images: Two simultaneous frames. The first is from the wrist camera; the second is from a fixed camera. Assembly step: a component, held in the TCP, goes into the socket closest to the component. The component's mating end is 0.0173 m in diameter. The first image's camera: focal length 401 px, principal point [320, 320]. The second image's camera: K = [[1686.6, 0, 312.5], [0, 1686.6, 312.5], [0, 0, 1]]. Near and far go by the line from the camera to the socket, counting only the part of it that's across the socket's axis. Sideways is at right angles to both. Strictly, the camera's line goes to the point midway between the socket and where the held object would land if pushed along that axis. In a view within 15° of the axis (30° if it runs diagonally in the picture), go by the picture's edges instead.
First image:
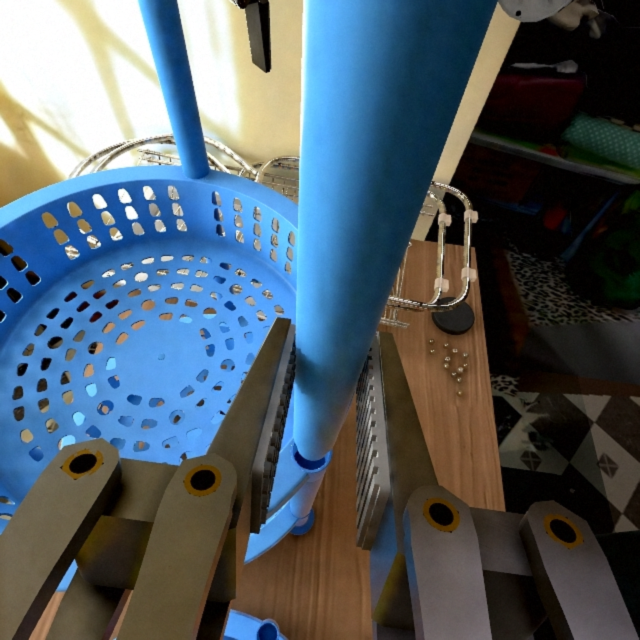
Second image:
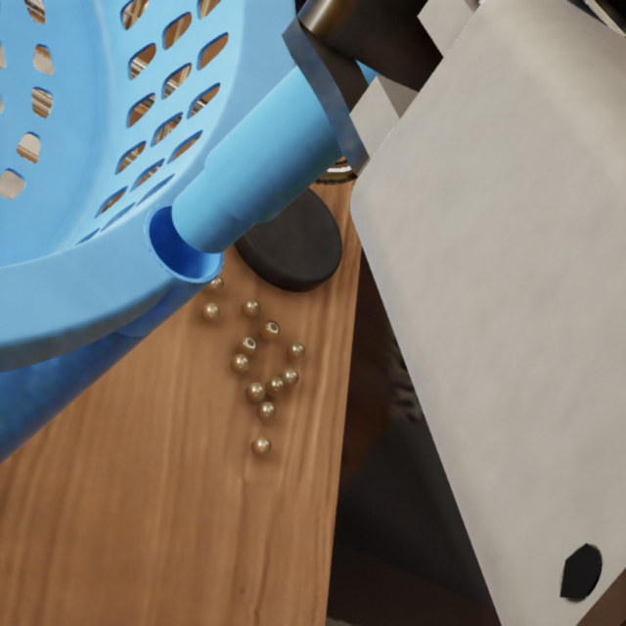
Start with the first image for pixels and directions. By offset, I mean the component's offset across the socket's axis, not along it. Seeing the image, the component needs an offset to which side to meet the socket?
The left
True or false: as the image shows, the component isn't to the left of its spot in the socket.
True
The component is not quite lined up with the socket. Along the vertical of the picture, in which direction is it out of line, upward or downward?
Upward
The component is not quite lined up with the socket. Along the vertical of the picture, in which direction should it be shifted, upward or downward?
Downward
